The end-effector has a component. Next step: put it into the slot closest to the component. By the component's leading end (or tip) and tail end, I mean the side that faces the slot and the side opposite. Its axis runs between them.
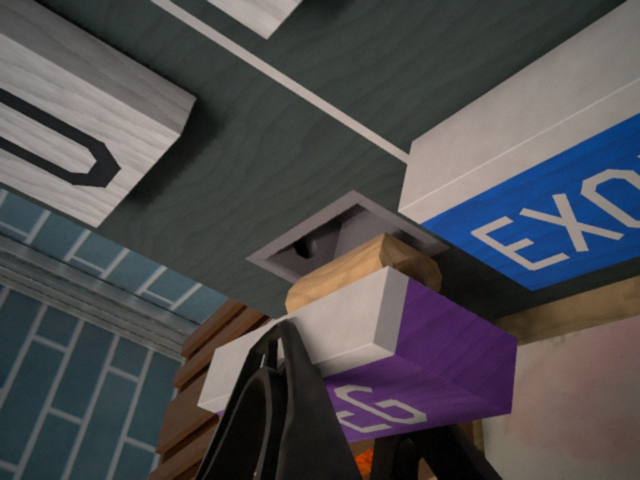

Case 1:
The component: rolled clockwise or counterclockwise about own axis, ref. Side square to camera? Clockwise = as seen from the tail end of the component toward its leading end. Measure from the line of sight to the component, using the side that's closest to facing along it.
Clockwise
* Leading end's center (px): [363, 270]
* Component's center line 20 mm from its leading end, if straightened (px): [346, 344]
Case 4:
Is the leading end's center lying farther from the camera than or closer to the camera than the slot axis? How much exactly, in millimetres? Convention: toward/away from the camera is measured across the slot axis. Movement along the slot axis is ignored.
1.7 mm farther
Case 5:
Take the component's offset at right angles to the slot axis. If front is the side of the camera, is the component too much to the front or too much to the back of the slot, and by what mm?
Too much to the back, 1.7 mm.
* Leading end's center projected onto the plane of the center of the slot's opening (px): [364, 262]
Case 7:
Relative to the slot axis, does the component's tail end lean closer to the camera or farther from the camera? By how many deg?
1° closer
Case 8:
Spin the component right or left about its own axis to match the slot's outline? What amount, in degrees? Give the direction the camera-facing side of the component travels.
0°
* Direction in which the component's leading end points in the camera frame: [0.22, -0.83, 0.51]
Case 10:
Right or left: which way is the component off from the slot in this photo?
It's off to the right.
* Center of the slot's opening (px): [339, 253]
